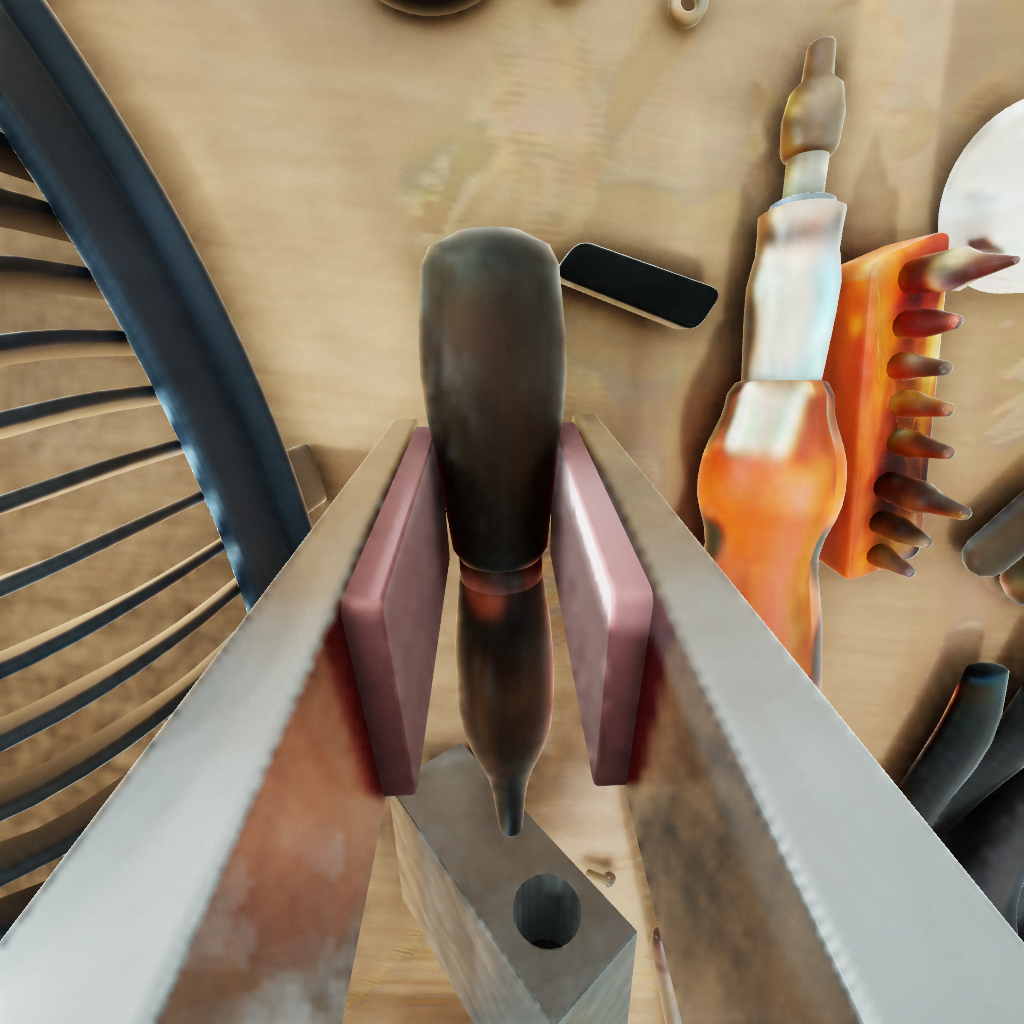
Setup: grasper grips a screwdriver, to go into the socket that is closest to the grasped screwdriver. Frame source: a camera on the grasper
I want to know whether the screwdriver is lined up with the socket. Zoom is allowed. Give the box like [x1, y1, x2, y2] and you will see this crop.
[290, 630, 680, 1020]
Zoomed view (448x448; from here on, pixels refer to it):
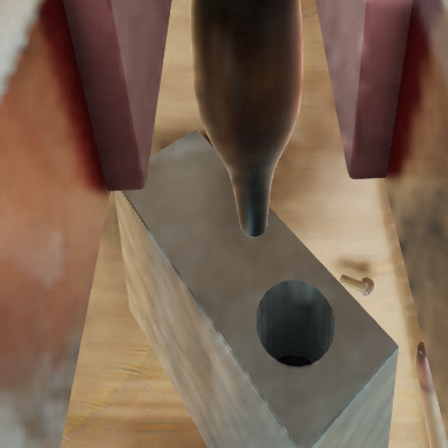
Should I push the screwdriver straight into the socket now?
No. Tilt the screwdriver's tail end 2.0° away from the camera, pivoting on its leading end. Move the screwdriver 7.3 mm right and 2.4 mm towards the camera. Then slide it straight in.
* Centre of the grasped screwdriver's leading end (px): (253, 228)
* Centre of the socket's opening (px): (295, 320)
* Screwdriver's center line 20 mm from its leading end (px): (250, 141)
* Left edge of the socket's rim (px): (255, 319)
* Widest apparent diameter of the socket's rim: 87 px
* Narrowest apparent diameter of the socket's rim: 78 px
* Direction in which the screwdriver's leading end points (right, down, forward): [0.02, 0.93, 0.36]
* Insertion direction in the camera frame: [0.01, 0.94, 0.33]
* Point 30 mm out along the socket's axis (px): (296, 196)
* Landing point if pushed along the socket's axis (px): (255, 305)
